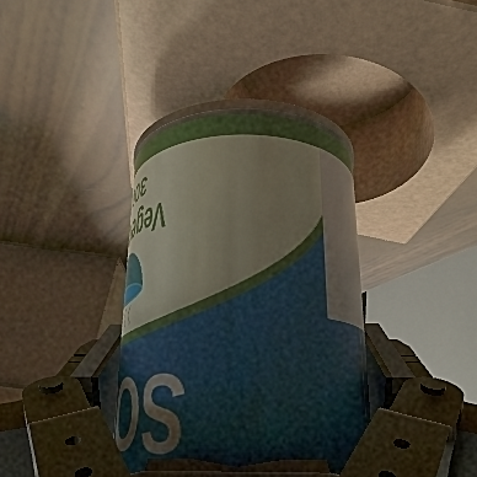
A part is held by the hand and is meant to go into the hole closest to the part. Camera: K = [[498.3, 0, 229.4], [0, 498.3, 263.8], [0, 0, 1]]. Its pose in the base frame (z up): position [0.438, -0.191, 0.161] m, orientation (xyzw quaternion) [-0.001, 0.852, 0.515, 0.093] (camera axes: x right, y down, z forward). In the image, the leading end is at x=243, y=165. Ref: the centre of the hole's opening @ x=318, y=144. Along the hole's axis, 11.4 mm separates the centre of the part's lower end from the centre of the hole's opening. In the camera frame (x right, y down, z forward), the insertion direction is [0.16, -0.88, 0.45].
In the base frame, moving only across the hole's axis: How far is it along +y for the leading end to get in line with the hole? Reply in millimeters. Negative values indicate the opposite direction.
+1.5

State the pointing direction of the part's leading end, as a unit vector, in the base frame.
[0.13, -0.18, -0.98]

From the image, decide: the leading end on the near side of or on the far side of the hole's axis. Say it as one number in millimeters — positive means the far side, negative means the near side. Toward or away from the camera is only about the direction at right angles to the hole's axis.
+0.7

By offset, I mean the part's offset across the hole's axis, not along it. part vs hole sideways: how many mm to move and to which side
22.3 mm, right

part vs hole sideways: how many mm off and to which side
22.3 mm, left

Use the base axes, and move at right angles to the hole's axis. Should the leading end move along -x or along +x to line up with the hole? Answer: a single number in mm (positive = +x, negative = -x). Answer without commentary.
-22.3

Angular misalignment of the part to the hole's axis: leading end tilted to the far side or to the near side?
near side

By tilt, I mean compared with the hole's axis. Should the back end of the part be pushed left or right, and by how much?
Left, 8°

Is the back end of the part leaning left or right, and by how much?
Right, 8°

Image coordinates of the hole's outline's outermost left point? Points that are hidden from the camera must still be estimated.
x=213, y=131

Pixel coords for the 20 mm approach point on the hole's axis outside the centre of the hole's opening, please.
x=313, y=196

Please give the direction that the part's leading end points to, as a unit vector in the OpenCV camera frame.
[0.01, -0.95, 0.31]

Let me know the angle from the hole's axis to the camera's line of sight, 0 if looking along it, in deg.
48

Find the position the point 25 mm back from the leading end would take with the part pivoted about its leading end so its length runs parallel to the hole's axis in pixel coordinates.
x=230, y=234

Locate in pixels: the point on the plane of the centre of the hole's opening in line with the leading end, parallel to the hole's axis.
x=248, y=136
